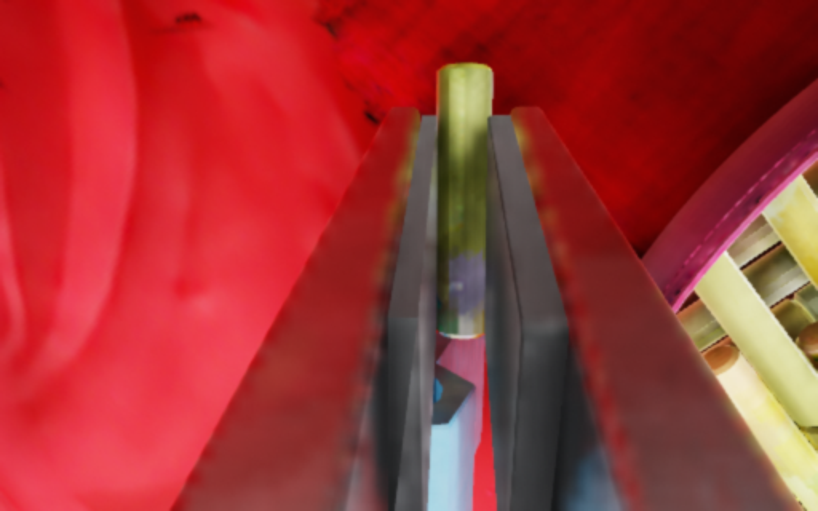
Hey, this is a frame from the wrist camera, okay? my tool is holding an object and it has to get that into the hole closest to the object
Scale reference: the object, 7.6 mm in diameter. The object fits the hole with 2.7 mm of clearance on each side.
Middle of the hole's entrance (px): (395, 389)
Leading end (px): (462, 333)
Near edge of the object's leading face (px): (463, 340)
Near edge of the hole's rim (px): (392, 414)
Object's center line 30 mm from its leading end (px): (464, 119)
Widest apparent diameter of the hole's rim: 94 px
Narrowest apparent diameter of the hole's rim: 46 px
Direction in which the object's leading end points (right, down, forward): [0.00, 0.99, 0.13]
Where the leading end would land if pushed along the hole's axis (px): (461, 368)
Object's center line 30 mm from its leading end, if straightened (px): (467, 119)
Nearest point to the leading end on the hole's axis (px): (395, 352)
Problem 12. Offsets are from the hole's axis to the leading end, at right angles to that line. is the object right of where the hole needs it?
yes
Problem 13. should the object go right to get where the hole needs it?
no
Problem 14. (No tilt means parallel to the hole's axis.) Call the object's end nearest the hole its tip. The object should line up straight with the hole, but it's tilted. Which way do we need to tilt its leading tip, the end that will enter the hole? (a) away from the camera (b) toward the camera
a
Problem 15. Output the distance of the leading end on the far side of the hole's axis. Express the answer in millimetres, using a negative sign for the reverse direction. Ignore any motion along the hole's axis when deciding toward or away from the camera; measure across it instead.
6.6
